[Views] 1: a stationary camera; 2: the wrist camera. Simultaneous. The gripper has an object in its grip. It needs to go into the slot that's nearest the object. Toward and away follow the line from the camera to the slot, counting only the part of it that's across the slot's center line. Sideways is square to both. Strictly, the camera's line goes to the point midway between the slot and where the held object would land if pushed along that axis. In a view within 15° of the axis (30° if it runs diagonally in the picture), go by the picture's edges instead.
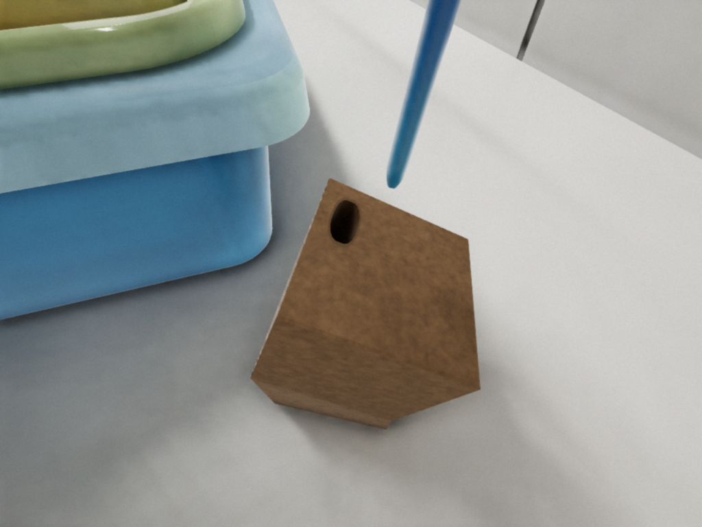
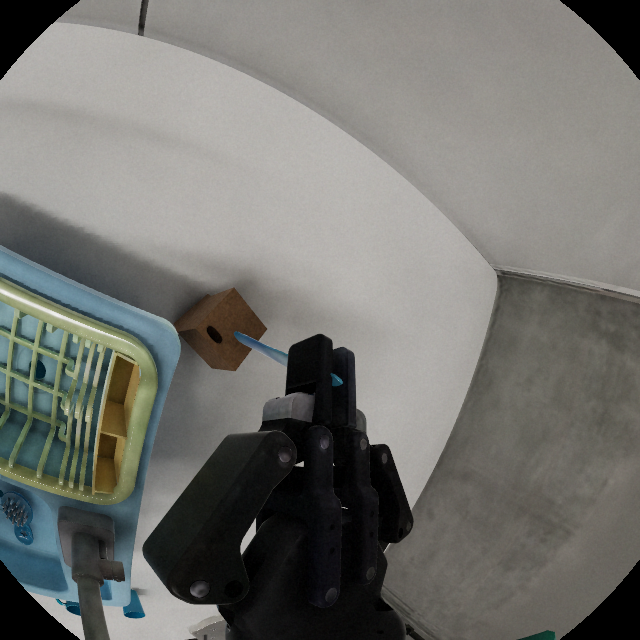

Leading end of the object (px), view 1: [392, 182]
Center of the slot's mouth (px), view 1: [345, 220]
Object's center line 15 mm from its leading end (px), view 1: [411, 113]
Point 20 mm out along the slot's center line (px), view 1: [377, 160]
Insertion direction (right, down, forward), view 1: [-0.36, 0.54, 0.76]
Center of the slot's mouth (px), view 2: [214, 334]
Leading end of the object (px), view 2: [236, 335]
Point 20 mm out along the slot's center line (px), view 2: [227, 333]
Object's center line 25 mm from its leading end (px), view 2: [252, 343]
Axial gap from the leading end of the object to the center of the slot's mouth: 21 mm
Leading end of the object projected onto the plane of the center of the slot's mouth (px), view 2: [222, 336]
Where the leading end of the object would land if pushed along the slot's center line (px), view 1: [354, 242]
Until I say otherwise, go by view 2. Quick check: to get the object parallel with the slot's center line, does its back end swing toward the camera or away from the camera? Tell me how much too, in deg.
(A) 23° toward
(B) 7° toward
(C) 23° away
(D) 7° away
D
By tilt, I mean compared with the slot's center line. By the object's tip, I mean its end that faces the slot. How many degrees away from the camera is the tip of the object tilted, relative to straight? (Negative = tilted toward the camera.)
7°
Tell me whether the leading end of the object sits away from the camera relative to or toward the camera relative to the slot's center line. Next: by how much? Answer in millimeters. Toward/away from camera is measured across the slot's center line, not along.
7 mm away
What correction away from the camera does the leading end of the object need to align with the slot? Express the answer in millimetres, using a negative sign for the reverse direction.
-7
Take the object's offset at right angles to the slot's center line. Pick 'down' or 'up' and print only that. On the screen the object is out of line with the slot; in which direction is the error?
down
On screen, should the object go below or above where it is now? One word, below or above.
above
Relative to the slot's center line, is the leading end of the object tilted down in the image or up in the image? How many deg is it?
14° up
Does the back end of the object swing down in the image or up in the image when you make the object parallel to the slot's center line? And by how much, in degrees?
14° up
